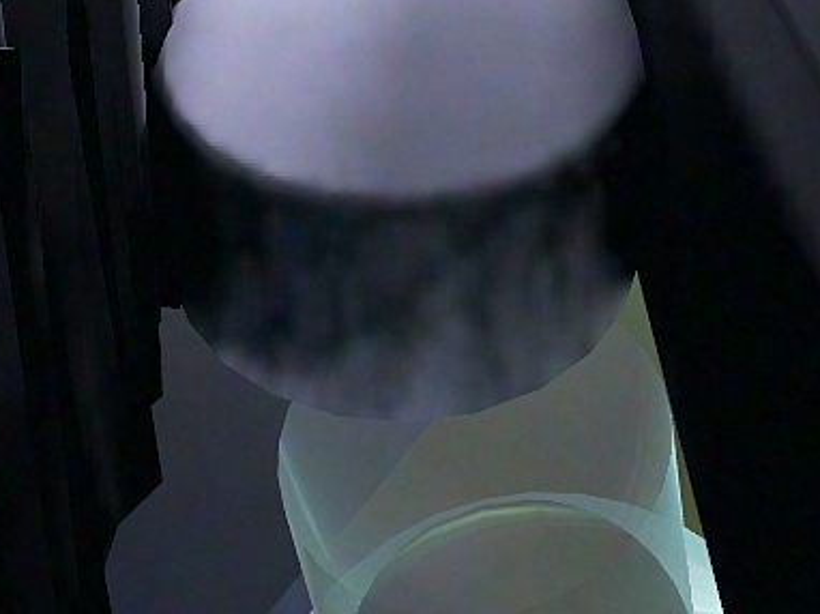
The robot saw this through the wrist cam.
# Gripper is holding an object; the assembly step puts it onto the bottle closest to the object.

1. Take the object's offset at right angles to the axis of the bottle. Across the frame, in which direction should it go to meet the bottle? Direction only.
right
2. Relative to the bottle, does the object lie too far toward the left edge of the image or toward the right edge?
It lies too far toward the left edge.
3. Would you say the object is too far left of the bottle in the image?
Yes
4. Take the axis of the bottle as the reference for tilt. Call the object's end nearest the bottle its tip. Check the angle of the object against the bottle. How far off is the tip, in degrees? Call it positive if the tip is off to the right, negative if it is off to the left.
-8°
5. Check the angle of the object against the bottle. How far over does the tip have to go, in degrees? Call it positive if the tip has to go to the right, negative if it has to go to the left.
+8°
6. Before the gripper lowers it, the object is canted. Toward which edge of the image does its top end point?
Right
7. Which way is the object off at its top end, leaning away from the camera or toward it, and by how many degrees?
Toward the camera, 2°
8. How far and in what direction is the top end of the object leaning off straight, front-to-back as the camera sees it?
2° toward the camera
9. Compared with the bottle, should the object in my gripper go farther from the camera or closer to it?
It should go closer to the camera.
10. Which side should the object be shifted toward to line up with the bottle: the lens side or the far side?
the lens side
